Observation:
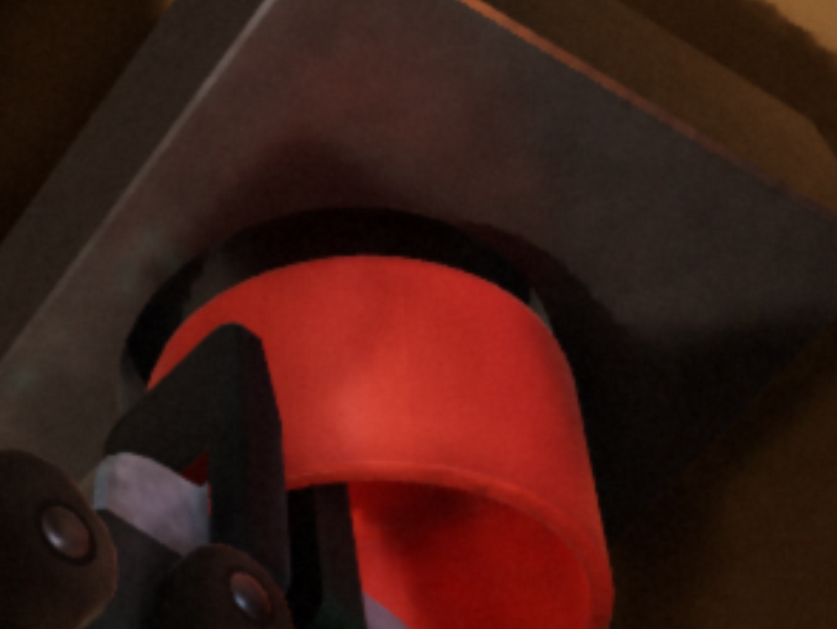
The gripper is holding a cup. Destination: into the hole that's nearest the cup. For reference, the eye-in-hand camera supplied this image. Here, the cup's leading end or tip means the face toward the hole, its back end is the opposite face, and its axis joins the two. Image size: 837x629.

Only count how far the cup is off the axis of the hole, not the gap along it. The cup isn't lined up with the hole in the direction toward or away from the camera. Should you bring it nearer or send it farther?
Farther
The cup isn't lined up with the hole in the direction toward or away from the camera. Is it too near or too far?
Too near
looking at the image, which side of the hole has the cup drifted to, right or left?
right
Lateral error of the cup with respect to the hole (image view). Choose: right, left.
Right
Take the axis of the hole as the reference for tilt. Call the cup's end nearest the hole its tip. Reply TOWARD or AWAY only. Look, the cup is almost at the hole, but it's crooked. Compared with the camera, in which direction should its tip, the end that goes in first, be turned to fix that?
AWAY
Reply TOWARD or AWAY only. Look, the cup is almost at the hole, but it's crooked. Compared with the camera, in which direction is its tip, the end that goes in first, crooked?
TOWARD
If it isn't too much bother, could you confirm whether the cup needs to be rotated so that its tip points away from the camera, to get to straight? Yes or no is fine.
Yes
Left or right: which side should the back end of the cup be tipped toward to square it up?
Right
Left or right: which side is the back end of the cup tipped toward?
Left
